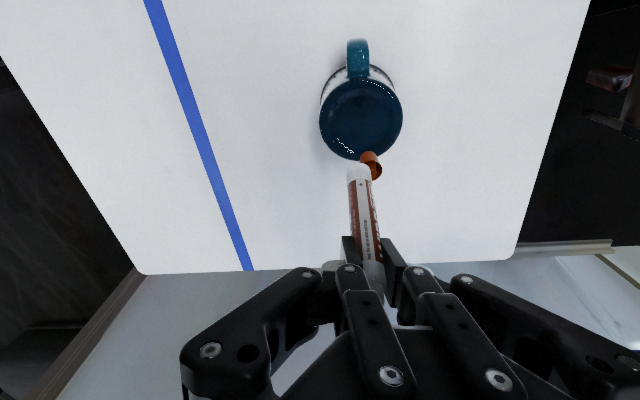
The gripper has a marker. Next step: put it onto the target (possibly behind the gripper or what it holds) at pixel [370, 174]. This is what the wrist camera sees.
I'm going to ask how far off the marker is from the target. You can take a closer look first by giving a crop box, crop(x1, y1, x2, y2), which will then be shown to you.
crop(320, 130, 420, 230)
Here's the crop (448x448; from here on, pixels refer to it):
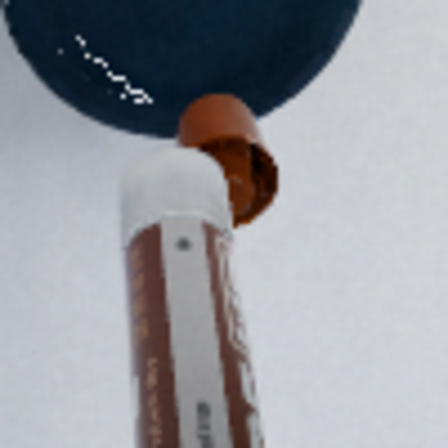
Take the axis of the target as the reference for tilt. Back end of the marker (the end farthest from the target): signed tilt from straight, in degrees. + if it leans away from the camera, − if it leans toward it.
13°
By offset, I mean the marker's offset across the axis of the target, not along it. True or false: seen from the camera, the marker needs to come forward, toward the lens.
False
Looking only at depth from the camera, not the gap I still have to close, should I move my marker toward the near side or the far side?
Toward the far side.
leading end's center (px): [170, 189]
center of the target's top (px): [228, 198]
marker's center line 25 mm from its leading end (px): [182, 295]
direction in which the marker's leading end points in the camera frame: [0.02, -0.71, 0.70]
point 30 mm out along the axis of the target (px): [242, 287]
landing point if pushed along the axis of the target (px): [168, 162]
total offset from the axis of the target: 12 mm
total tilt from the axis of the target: 13°
